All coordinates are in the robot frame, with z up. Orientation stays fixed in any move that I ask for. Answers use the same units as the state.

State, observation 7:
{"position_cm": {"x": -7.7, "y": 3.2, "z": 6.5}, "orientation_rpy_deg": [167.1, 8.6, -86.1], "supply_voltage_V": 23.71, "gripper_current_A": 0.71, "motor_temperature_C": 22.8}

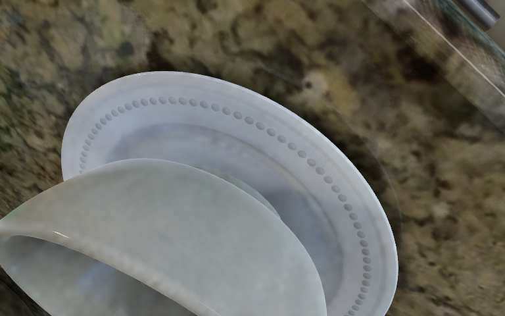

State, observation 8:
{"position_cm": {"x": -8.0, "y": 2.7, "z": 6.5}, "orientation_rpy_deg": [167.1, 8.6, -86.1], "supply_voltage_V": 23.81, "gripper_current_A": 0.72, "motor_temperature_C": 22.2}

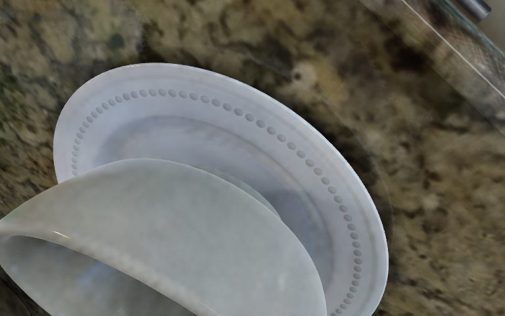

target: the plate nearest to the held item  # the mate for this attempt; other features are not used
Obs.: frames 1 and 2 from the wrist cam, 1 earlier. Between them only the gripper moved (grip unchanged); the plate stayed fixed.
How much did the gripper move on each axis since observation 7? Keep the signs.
{"x": -0.3, "y": -0.5, "z": 0.0}
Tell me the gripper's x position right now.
-8.0 cm
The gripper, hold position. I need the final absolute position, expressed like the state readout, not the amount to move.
{"x": -8.0, "y": 2.7, "z": 6.5}
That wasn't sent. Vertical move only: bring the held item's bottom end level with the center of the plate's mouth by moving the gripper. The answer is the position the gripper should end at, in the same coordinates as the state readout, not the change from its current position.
{"x": -8.0, "y": 2.7, "z": 5.4}
